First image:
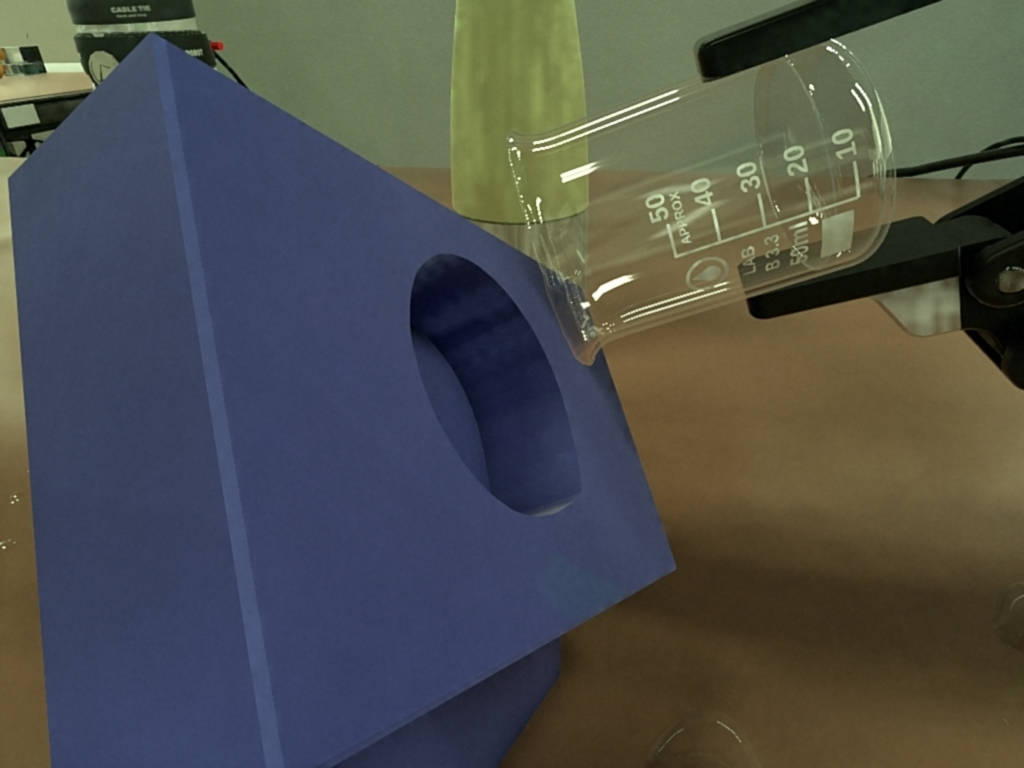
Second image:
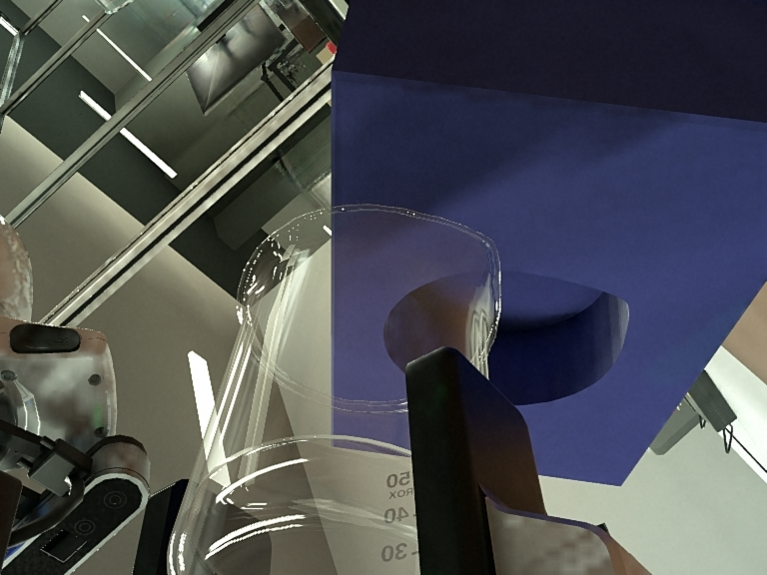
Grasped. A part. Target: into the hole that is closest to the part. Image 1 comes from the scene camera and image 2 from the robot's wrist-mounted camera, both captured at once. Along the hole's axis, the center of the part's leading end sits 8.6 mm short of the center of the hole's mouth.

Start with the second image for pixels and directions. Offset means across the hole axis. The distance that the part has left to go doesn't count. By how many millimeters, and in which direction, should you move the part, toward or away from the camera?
19 mm away from the camera
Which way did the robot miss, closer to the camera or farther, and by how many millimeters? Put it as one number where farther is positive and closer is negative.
-19 mm
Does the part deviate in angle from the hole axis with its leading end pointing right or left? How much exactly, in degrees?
Left, 4 degrees
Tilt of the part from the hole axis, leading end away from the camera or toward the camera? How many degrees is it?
Away, 15 degrees
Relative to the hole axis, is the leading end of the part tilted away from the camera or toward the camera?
Away
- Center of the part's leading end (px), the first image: (547, 260)
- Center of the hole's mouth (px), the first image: (508, 390)
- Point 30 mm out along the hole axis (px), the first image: (664, 321)
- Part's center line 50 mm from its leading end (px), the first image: (793, 177)
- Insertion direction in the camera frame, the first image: [-0.83, 0.36, 0.42]
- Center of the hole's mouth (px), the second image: (508, 343)
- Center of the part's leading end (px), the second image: (376, 310)
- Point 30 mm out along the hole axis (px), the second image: (504, 476)
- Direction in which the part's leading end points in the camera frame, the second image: [0.06, -0.59, 0.80]
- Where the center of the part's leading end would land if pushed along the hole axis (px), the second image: (382, 275)
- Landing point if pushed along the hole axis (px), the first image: (513, 278)
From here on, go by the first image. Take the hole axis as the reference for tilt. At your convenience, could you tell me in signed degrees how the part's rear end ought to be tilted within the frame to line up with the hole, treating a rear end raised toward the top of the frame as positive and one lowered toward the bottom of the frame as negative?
+8°
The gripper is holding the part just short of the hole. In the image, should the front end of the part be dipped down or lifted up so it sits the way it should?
down
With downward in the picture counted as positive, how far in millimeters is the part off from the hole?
-19 mm
